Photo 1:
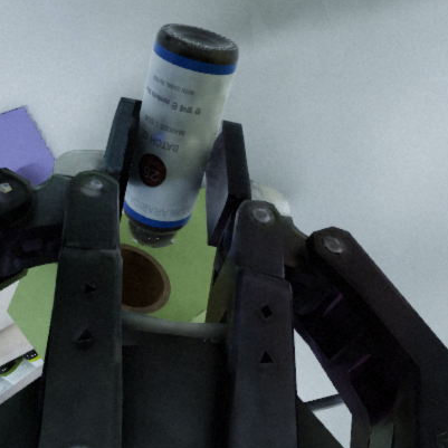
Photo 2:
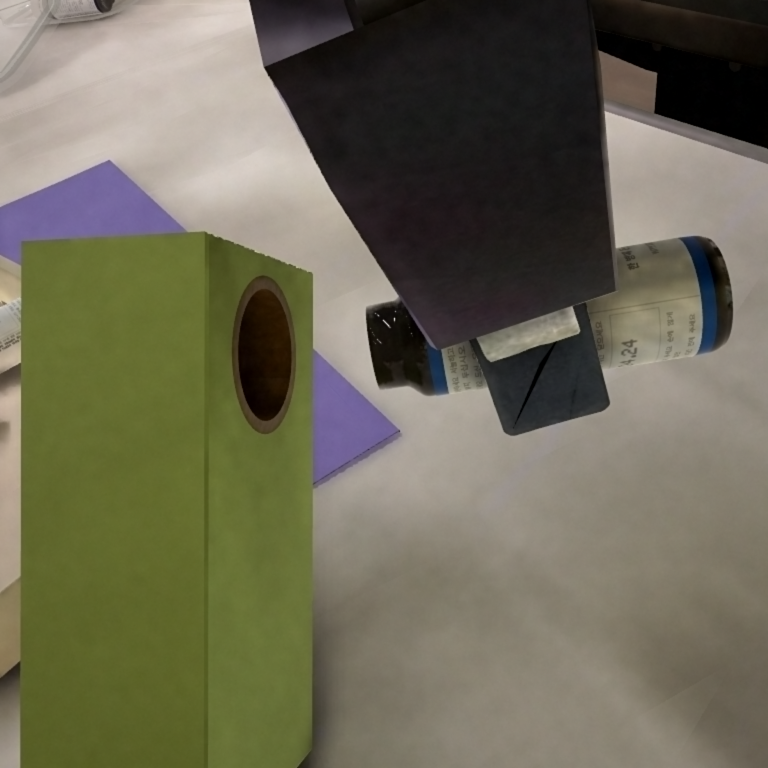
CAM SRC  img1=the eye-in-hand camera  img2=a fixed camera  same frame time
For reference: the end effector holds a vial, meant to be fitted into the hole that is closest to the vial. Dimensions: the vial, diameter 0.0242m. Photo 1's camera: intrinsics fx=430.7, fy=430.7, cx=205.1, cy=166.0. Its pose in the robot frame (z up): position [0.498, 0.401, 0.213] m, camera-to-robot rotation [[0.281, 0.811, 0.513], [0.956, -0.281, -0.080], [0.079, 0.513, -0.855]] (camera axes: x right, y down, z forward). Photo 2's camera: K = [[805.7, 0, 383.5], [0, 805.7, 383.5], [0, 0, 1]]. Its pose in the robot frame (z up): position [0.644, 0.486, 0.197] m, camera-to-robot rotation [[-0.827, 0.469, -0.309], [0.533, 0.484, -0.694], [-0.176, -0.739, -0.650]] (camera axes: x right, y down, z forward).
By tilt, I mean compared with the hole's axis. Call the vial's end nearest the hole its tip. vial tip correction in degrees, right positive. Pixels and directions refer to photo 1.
-12
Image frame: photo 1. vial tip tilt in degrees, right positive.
12
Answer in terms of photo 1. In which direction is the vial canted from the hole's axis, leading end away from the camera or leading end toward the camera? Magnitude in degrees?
away, 4°
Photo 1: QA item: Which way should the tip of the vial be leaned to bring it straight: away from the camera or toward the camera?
The tip should be leaned 4° toward the camera.
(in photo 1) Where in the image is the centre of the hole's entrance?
(129, 276)
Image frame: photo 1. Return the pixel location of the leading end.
(151, 230)
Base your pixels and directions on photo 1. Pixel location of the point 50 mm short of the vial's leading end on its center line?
(184, 102)
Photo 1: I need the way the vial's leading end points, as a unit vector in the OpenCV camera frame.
[-0.25, 0.84, 0.48]
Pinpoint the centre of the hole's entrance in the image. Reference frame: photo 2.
(267, 355)
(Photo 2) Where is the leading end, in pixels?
(374, 347)
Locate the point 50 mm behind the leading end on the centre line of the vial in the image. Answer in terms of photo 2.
(614, 308)
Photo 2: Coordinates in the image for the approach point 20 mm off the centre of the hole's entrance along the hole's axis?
(354, 354)
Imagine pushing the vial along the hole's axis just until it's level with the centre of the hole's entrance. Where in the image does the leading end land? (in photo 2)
(268, 349)
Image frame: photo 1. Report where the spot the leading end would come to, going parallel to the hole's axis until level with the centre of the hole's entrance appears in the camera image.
(125, 275)
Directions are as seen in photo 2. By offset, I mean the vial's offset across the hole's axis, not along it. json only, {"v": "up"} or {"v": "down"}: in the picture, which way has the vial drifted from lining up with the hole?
{"v": "up"}
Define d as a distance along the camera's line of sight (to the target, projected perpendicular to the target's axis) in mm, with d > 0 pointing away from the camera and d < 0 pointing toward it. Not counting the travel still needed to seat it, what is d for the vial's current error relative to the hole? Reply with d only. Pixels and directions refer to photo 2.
1
